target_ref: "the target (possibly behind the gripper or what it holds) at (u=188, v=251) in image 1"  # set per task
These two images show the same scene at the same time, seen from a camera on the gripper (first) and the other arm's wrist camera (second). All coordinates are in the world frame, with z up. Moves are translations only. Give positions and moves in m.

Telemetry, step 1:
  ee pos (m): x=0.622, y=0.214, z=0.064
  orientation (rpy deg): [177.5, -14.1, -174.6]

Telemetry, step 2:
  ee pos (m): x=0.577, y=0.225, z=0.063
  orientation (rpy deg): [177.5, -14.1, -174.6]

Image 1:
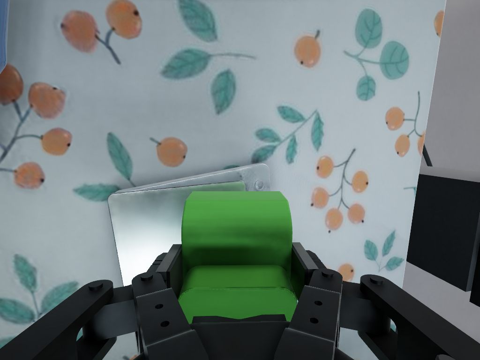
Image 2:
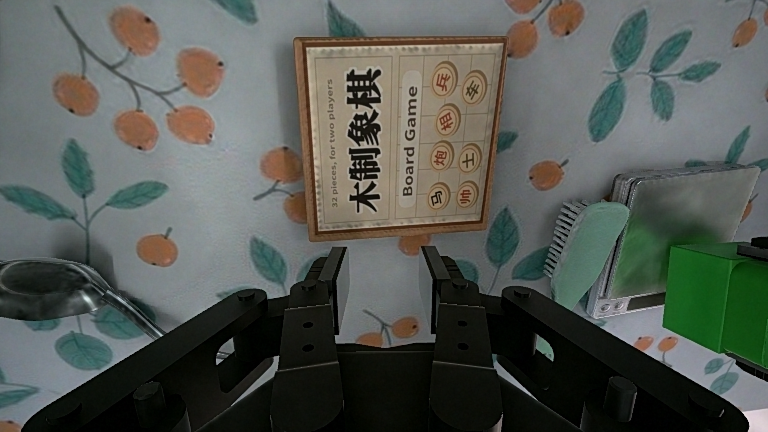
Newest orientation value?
[177.5, -14.1, -174.6]
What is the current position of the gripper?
x=0.577, y=0.225, z=0.063
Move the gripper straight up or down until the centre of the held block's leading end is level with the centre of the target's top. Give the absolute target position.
x=0.577, y=0.225, z=0.048
